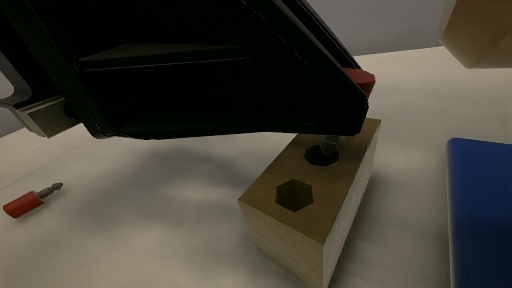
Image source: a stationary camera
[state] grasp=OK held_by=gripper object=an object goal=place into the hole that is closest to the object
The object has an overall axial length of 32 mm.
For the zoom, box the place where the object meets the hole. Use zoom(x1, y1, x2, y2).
zoom(230, 40, 400, 210)
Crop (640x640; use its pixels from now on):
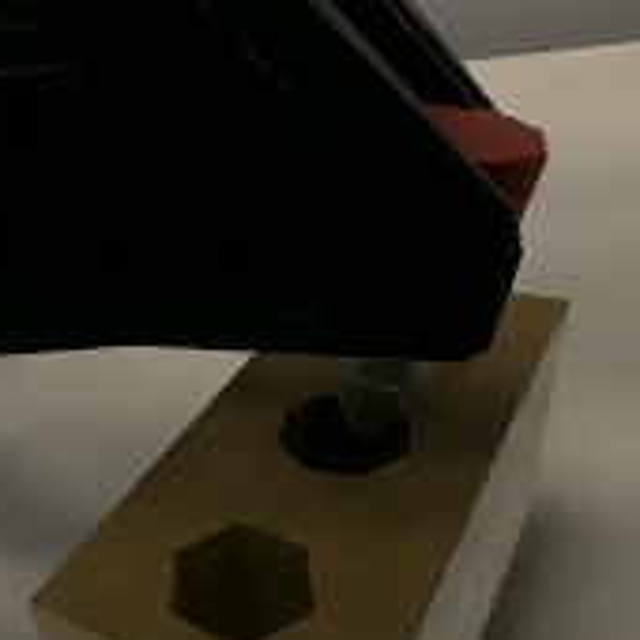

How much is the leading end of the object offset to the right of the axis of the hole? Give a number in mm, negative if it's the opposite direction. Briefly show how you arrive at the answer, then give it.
Leading end at (360, 429), hole at (342, 432)
Gap along the axis ≈ 0.8 mm
Pushed straight in, it lands at (360, 435)
Its miss has a component of 17.8 px to the right
Scale that way ≈ 9.98 px/mm
Offset = 17.8 / 9.98 = 1.8 mm
Answer: 1.8

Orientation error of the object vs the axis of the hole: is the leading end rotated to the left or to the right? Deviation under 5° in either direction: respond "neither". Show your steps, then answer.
Leading end at (360, 429)
30 mm back along its center line: (456, 148)
If it were straight, that would be at (361, 144)
The difference has a component of 95.1 px to the right
At about 13.62 px/mm, that's 95.1 / 13.62 = 7.0 mm
Its upper end leans asin(7.0 / 30) = 13° that way, so its leading end points to the left
Answer: left

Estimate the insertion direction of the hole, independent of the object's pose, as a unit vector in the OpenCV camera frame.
[0.20, 0.81, 0.56]

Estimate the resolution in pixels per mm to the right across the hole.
9.9

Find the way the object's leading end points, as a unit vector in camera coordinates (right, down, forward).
[-0.02, 0.77, 0.64]
